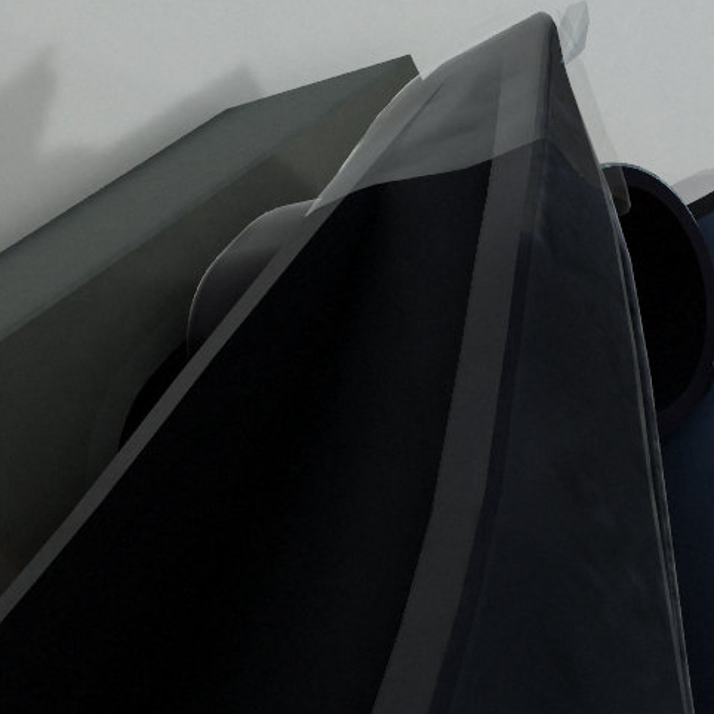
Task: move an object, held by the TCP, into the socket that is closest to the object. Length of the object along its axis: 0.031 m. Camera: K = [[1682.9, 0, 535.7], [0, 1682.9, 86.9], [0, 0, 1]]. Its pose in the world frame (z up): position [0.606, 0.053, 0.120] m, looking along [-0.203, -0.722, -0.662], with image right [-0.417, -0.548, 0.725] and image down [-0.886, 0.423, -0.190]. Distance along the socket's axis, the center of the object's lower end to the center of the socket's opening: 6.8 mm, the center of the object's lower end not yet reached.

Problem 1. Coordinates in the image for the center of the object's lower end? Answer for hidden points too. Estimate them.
[280, 334]
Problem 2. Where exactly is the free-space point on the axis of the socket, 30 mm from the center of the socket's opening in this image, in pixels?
[562, 436]
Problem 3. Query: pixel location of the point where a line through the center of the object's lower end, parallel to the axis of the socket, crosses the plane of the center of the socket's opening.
[218, 343]
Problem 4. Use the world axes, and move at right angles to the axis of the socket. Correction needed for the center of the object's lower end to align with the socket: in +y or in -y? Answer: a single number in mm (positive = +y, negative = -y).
3.0
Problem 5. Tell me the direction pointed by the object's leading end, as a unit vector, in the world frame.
[0.01, 0.00, -1.00]
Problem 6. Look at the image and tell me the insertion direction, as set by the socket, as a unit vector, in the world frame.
[0.00, 0.00, -1.00]
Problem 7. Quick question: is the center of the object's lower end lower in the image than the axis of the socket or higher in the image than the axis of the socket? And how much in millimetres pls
7.9 mm higher
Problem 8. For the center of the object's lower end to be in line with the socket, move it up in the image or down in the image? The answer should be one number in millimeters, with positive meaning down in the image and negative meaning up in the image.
7.9
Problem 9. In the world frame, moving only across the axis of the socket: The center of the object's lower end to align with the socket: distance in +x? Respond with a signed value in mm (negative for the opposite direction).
-7.3
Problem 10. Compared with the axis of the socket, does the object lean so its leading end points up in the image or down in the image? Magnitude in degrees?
0°
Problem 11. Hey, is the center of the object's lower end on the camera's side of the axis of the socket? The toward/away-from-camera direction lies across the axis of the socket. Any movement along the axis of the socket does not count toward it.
yes
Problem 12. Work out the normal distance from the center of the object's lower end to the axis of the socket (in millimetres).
7.9
